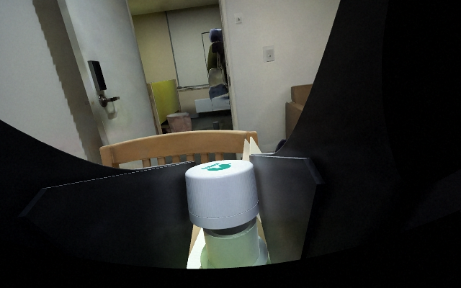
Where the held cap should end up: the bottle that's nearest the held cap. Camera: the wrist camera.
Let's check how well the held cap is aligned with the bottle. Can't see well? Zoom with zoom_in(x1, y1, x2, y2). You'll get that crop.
zoom_in(170, 168, 290, 288)
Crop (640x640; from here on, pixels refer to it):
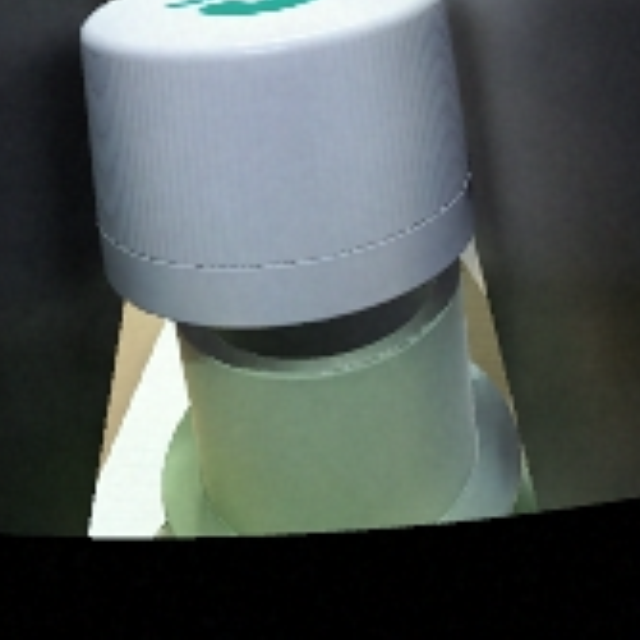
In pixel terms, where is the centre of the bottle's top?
(314, 269)
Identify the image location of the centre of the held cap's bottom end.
(291, 233)
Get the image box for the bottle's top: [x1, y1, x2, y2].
[169, 185, 460, 376]
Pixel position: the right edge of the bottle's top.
(458, 246)
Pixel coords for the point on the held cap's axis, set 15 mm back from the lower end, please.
(269, 60)
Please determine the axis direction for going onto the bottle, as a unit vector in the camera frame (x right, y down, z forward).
[0.11, 0.94, 0.32]
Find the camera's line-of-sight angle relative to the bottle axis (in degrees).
53 deg
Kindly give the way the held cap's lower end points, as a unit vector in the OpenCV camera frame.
[0.12, 0.99, 0.12]
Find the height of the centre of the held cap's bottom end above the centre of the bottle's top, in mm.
5 mm
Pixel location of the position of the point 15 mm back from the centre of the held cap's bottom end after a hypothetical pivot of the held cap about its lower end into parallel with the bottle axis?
(268, 74)
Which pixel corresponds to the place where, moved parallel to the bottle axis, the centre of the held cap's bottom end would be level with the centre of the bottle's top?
(298, 284)
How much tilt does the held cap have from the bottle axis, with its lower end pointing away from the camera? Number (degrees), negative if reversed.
-11
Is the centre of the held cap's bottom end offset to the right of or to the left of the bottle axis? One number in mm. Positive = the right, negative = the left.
-2
